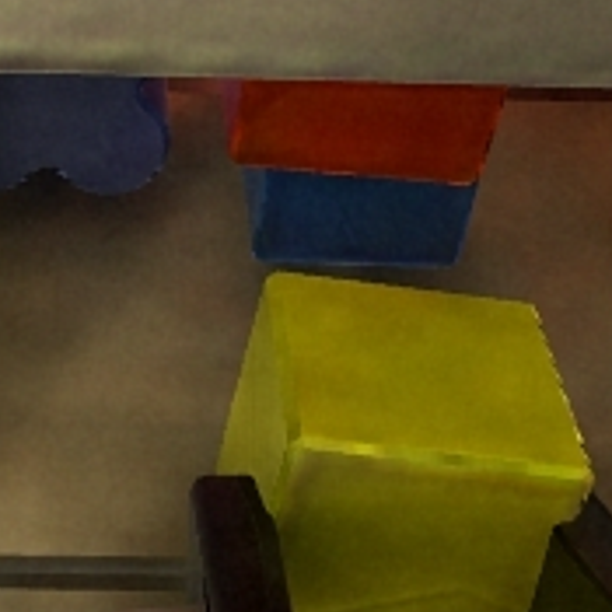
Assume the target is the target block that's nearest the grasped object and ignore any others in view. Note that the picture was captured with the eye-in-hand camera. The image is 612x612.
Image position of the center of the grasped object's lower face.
[369, 389]
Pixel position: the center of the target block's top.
[372, 180]
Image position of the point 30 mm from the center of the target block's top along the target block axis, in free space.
[405, 316]
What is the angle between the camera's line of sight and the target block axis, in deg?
34
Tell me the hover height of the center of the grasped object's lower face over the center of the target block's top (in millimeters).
44.5
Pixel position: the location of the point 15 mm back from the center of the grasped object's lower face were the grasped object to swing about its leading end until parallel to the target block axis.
[387, 480]
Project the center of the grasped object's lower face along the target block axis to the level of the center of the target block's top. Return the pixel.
[326, 174]
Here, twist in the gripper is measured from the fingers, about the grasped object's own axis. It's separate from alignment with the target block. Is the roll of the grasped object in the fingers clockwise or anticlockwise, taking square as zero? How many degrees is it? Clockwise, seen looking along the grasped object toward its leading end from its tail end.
7° clockwise
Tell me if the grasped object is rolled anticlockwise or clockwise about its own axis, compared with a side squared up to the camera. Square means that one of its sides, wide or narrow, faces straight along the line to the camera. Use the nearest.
Clockwise
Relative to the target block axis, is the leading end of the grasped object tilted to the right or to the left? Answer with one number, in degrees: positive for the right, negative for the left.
0
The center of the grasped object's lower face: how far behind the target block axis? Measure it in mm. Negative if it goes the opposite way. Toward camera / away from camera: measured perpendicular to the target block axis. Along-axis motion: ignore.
-2.7
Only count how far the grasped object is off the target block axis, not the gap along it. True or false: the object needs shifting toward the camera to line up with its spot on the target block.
False
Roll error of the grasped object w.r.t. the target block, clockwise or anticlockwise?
Clockwise
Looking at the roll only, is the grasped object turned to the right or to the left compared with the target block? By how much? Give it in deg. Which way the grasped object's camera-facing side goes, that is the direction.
6° right
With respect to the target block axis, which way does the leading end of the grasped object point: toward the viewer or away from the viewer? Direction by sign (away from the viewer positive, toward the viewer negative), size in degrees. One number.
0
